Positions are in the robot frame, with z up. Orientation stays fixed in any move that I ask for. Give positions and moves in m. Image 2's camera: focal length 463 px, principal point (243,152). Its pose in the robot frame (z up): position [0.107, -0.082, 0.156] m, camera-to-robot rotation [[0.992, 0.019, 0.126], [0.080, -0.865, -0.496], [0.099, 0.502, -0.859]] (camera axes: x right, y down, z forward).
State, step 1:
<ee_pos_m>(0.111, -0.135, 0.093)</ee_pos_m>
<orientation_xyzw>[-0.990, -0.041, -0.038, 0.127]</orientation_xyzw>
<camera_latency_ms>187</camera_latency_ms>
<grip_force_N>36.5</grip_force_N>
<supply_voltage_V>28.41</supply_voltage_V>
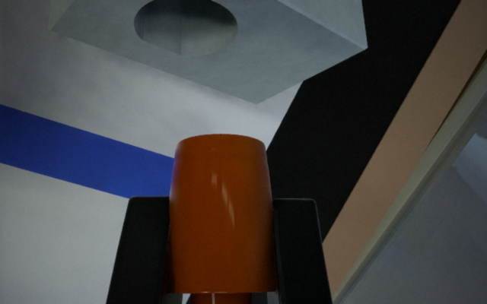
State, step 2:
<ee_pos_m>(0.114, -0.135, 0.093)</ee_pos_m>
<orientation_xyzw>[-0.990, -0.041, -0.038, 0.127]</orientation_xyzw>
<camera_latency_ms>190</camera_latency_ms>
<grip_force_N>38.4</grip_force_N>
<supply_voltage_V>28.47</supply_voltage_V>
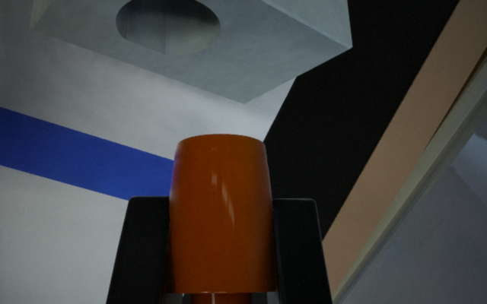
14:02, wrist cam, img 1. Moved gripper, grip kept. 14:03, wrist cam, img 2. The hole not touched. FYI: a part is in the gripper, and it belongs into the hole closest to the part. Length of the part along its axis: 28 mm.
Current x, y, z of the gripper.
(0.114, -0.135, 0.093)
